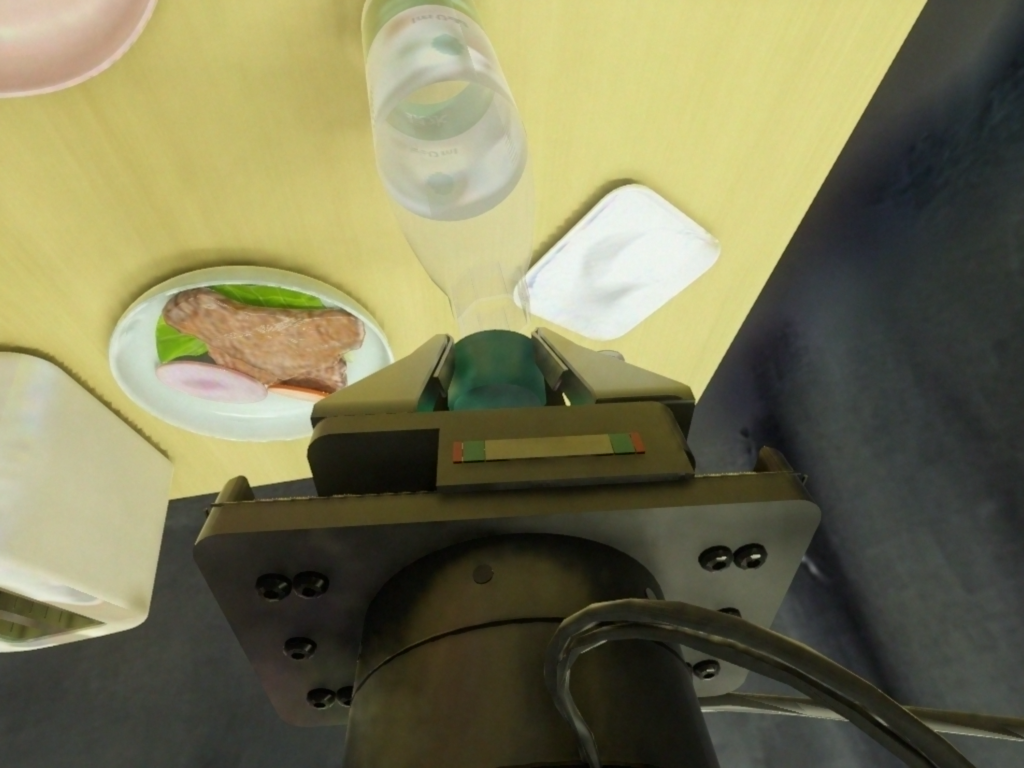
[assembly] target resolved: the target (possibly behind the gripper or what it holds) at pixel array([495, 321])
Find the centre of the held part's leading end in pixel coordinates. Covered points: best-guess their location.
[495, 361]

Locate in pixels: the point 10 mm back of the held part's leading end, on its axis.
[496, 386]

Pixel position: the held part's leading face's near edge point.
[487, 329]

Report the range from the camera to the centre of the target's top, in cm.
17.8 cm

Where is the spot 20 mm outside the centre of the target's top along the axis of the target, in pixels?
[508, 370]

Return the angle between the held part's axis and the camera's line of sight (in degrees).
52°

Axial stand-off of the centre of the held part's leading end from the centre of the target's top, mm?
7.8 mm

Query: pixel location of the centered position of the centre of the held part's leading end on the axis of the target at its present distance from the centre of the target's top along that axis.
[500, 339]

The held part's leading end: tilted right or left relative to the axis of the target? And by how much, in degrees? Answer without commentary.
right, 9°

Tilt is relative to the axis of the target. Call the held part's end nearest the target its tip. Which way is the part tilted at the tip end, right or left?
Right

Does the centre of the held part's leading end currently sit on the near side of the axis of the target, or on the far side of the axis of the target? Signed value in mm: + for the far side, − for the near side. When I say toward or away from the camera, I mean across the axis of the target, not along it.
10.3

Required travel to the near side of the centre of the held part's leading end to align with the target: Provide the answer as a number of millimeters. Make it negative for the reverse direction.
10.3
